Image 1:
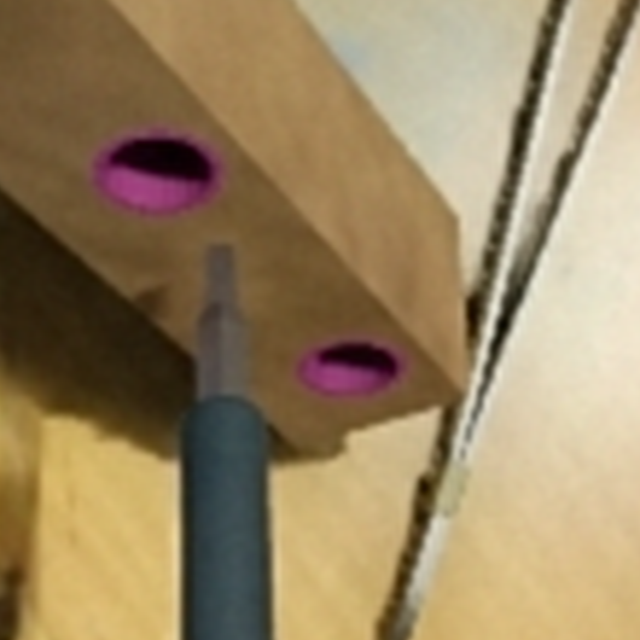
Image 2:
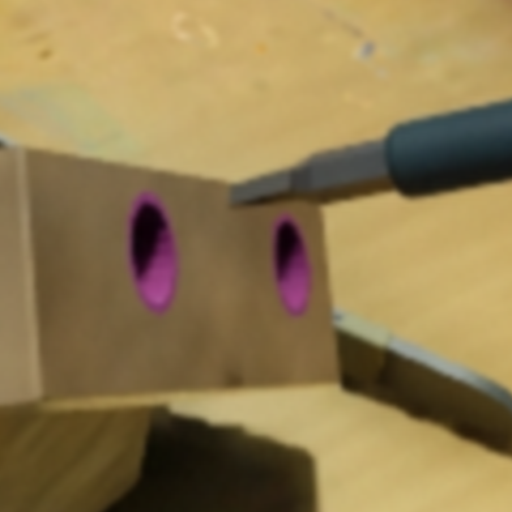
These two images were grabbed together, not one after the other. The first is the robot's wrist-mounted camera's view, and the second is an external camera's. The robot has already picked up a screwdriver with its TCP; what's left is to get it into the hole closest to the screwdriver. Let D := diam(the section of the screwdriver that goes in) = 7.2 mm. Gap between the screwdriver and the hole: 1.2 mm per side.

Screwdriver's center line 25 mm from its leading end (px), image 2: (473, 147)
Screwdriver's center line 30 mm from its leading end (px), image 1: (226, 553)
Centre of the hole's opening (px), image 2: (152, 252)
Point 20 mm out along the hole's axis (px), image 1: (156, 374)
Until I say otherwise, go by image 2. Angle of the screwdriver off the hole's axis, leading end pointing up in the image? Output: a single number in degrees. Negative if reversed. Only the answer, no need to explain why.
-3
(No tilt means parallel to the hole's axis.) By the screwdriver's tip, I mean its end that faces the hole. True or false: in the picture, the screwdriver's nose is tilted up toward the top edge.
False
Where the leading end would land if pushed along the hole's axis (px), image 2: (161, 206)
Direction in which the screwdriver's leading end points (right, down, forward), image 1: [-0.02, -0.90, 0.44]
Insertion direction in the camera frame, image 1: [-0.01, -0.93, 0.37]
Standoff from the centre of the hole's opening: 7.3 mm
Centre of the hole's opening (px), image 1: (157, 173)
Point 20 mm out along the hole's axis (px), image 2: (350, 226)
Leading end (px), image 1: (220, 245)
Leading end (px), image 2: (230, 196)
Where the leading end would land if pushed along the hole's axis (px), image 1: (219, 174)
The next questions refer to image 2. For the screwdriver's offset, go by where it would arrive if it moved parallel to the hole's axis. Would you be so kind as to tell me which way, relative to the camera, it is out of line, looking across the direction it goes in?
Away from the camera
